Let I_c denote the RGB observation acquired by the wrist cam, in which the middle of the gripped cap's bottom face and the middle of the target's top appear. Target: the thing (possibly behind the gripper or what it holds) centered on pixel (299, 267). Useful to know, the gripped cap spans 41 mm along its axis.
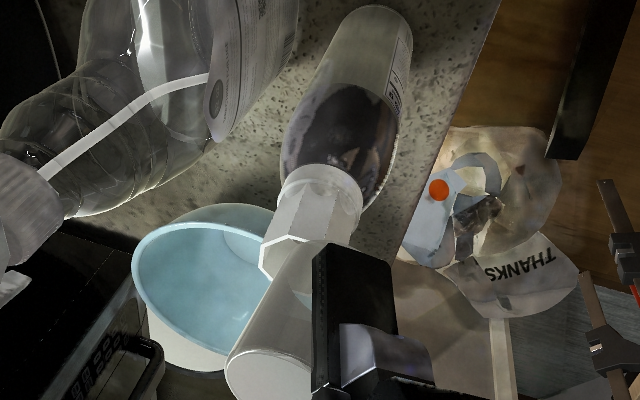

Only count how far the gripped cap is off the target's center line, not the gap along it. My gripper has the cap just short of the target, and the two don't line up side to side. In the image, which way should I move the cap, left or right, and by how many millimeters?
Left, 12.8 mm
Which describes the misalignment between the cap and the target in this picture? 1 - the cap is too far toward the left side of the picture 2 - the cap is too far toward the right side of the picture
2
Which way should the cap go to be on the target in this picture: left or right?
left
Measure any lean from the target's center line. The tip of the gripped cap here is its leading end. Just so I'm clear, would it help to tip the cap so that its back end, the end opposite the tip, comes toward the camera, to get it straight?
No
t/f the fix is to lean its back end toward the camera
false
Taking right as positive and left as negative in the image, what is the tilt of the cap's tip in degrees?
9°
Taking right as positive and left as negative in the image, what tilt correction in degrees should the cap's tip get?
-9°
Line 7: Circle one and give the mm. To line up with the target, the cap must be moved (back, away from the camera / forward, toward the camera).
Back, away from the camera, 5.3 mm
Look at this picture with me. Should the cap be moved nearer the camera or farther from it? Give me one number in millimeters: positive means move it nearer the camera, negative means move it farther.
-5.3 mm
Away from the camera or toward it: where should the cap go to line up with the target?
Away from it
